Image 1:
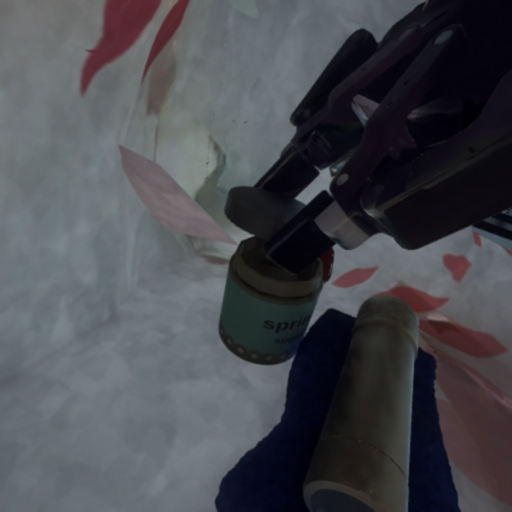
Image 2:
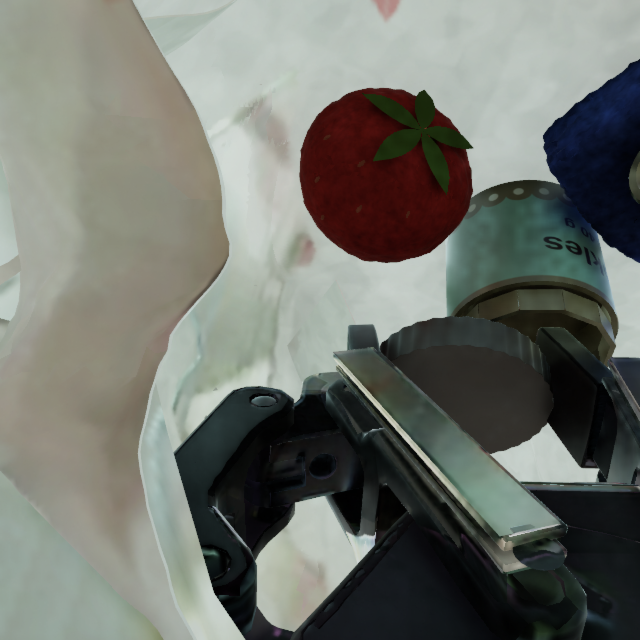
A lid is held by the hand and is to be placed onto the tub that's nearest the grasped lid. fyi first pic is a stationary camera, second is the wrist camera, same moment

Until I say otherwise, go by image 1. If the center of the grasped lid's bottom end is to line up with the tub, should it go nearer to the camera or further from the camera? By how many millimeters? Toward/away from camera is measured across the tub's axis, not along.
18.8 mm nearer

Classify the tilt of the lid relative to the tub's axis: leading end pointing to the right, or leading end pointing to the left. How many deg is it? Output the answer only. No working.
5° left

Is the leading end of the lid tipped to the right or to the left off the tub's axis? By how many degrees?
5° left

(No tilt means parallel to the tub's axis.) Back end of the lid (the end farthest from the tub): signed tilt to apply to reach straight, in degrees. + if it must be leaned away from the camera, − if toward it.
-4°

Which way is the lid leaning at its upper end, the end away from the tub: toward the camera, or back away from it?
Back away from it
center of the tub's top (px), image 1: (280, 256)
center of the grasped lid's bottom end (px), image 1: (269, 221)
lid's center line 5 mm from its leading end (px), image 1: (272, 213)
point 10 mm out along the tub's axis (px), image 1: (285, 238)
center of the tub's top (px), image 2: (532, 357)
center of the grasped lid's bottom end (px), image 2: (456, 377)
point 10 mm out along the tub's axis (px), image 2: (535, 388)
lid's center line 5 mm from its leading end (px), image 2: (456, 392)
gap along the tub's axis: 7.9 mm
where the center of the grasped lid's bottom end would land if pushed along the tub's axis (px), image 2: (456, 354)
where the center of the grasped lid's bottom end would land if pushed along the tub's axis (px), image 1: (266, 235)

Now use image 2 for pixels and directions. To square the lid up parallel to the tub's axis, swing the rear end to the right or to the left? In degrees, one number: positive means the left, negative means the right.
0
